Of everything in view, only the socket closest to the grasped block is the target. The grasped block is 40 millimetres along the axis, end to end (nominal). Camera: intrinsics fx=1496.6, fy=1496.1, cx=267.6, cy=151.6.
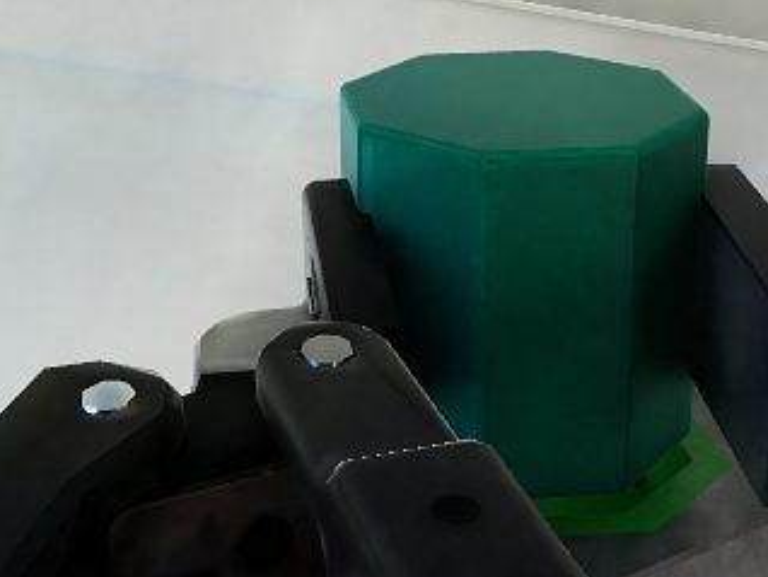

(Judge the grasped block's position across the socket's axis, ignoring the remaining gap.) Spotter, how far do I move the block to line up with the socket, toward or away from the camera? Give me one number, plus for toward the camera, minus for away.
-1.7 mm
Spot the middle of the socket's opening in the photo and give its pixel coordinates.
[509, 436]
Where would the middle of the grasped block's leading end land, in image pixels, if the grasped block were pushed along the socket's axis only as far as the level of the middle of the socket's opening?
[510, 442]
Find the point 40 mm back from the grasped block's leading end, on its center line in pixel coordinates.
[518, 94]
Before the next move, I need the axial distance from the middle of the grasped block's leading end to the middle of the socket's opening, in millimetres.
3.4 mm
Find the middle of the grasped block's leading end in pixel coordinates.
[511, 416]
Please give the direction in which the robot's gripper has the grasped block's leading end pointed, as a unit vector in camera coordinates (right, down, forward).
[0.03, 0.94, 0.34]
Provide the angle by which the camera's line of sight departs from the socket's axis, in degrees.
64.9°
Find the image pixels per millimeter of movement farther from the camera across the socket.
3.6
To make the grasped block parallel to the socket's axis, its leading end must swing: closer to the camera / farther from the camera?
Closer
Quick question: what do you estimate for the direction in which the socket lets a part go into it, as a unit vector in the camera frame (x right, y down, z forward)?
[0.01, 0.97, 0.25]
